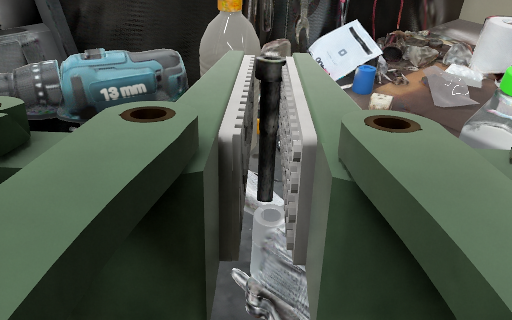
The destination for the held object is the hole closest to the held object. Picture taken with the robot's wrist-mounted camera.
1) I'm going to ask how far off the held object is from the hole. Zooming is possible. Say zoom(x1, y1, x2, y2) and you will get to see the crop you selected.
zoom(180, 110, 330, 260)
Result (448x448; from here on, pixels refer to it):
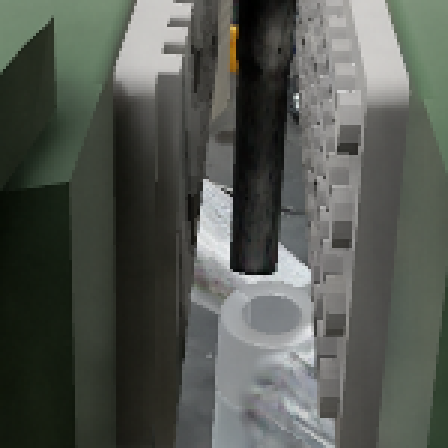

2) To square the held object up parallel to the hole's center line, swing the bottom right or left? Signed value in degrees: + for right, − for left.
-1

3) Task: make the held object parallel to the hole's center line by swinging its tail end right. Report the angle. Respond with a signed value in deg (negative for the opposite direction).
1
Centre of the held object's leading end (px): [253, 270]

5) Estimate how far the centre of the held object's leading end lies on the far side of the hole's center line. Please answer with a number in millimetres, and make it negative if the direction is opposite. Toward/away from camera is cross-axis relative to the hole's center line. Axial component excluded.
3

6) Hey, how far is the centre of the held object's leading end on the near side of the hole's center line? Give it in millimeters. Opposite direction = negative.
-3

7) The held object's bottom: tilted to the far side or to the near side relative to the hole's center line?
Near side

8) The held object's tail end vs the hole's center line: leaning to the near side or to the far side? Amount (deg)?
Far side, 4°
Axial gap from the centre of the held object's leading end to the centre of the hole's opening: 4 mm
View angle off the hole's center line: 48°
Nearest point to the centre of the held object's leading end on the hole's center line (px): [273, 288]
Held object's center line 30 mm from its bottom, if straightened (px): [268, 39]
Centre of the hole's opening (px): [271, 312]
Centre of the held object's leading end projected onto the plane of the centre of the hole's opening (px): [251, 295]
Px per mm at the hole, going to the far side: 5.9
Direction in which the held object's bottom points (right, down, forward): [-0.03, 0.86, 0.51]
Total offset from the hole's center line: 4 mm
